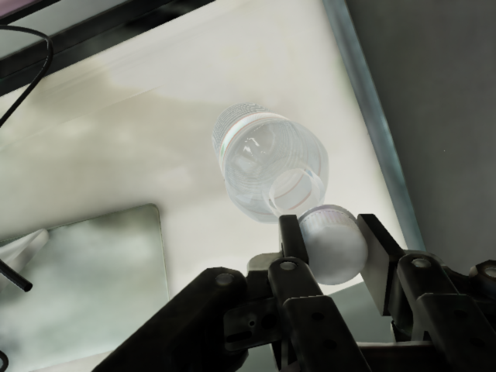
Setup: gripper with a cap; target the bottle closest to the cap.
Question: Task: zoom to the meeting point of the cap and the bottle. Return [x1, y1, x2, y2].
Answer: [260, 140, 410, 290]
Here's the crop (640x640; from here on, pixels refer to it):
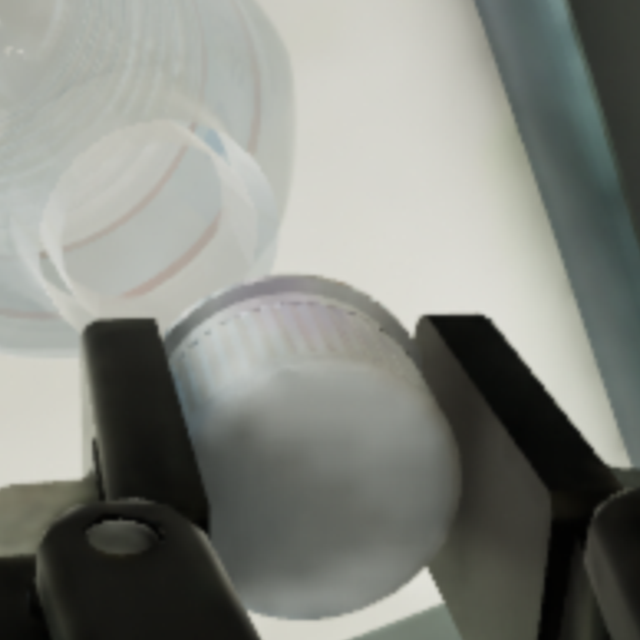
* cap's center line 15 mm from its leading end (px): (311, 488)
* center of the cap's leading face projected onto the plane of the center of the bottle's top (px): (185, 294)
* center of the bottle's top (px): (159, 240)
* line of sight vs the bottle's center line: 22°
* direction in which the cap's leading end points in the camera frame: [-0.01, -0.34, 0.94]
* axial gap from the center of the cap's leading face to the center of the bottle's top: 33.5 mm
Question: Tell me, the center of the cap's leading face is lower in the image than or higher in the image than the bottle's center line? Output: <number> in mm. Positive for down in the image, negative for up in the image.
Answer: +6.4
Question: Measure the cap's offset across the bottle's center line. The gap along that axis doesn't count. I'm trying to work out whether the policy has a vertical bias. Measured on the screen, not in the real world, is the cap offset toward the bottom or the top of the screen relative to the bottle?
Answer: Bottom
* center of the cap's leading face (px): (279, 408)
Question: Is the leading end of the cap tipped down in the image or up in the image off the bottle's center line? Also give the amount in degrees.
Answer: up, 4°
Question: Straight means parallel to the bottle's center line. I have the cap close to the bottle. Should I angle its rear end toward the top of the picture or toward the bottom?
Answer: Top
